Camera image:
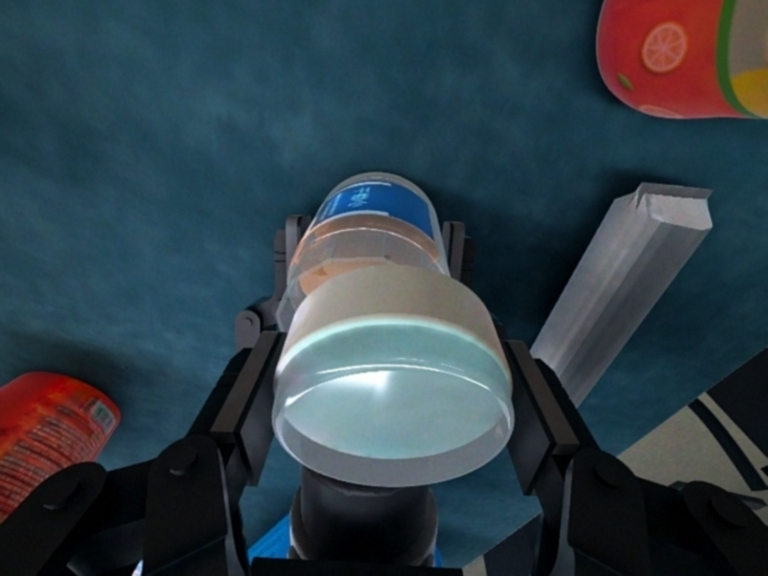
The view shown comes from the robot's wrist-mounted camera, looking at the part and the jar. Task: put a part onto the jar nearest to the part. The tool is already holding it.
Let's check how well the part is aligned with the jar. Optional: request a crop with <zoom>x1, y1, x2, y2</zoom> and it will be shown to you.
<zoom>190, 100, 630, 540</zoom>
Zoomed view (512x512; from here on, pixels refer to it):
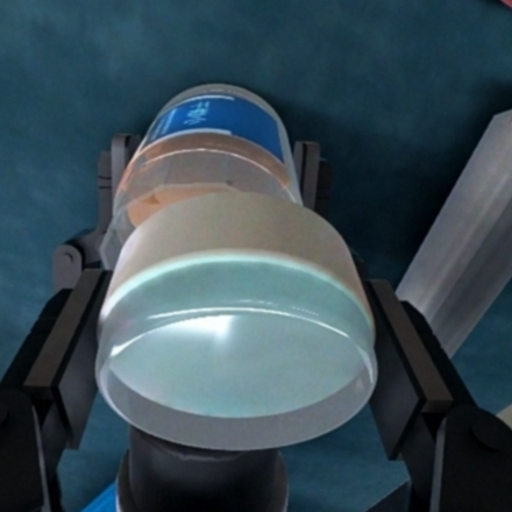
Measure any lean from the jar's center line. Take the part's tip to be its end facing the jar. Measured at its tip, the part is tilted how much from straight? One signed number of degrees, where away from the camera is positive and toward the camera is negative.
-3°
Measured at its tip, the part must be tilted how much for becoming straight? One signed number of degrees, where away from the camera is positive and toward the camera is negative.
+3°
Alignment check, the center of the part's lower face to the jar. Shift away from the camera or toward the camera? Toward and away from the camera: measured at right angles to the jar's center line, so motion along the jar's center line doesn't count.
toward
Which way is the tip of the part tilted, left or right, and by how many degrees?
Left, 2 degrees
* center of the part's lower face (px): [234, 287]
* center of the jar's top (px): [202, 270]
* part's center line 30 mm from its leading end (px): [235, 386]
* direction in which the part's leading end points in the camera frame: [0.01, -0.61, 0.79]
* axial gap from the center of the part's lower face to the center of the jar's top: 4.1 mm
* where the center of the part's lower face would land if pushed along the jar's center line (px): [234, 277]
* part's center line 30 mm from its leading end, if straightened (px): [232, 382]
